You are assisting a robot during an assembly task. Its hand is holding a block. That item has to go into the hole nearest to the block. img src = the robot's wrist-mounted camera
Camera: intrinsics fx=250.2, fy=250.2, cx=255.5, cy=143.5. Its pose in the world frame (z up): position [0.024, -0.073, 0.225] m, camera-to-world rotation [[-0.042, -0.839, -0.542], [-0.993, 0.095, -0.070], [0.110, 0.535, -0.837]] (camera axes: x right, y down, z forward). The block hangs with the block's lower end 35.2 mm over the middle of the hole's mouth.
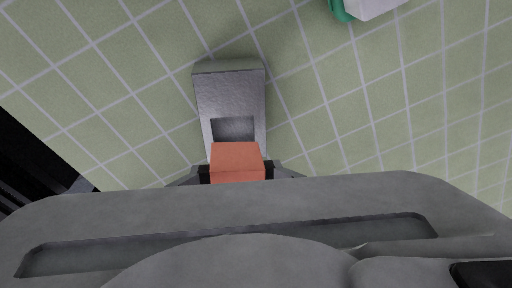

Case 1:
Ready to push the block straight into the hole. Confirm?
No. Twist the block 4° counterclockwise, as seen from its back end. Move the block 2.0 mm to the near side. Then push it straight in.
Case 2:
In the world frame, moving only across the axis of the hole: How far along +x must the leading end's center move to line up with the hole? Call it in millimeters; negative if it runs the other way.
+2.0
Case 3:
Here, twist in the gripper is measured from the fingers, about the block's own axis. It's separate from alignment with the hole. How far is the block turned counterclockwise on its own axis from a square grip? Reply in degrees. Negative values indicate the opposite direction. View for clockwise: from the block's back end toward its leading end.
-2
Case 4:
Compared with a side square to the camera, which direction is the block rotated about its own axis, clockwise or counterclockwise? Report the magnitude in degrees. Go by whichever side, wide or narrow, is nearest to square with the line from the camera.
1° clockwise
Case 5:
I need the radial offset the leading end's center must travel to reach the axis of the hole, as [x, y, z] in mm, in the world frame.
[2.0, -0.3, 0.0]
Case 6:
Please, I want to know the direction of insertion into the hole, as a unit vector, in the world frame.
[0.00, 0.00, -1.00]
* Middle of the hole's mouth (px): (233, 135)
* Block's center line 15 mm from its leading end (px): (235, 173)
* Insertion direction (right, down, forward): [-0.11, -0.54, 0.84]
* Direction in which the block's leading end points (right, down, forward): [-0.10, -0.53, 0.84]
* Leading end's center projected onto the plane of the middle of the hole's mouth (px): (233, 137)
